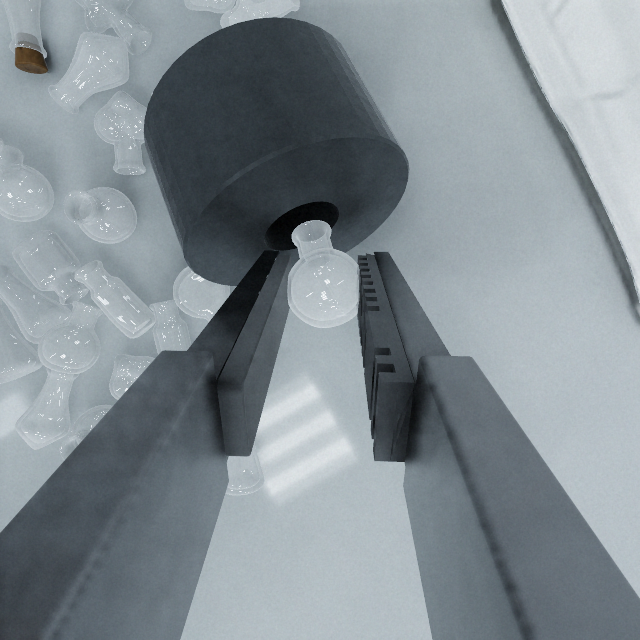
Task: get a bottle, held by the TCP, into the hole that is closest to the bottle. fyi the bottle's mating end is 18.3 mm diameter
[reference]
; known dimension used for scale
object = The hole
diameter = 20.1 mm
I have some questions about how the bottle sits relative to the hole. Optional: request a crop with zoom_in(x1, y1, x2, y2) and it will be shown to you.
zoom_in(190, 130, 400, 340)
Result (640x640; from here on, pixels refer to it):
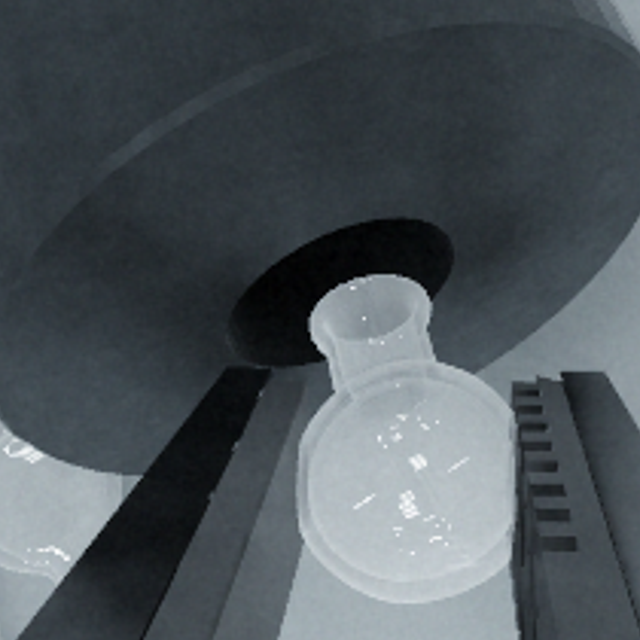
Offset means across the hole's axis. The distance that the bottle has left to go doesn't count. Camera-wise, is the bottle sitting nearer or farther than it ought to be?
nearer
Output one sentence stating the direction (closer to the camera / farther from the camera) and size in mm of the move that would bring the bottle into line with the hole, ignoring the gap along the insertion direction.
Move it 1.6 mm farther from the camera.
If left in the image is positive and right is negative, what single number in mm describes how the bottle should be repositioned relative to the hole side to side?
+1.5 mm
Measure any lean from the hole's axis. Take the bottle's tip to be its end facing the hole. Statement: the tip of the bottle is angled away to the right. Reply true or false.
true
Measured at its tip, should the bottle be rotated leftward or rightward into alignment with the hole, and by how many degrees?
Leftward, 8.6°
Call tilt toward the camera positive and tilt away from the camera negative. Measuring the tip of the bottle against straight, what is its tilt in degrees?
-7.0°
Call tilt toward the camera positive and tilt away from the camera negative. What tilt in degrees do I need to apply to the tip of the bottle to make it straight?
+7.0°
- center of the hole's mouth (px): x=342, y=298
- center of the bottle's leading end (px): x=367, y=309
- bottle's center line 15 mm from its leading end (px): x=410, y=473
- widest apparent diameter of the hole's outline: 245 px
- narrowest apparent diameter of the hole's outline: 117 px
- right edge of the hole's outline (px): x=455, y=244
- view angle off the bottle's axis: 56.7°
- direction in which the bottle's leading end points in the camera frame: [-0.23, -0.91, 0.35]
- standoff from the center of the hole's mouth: 2.7 mm
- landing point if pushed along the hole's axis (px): x=355, y=282
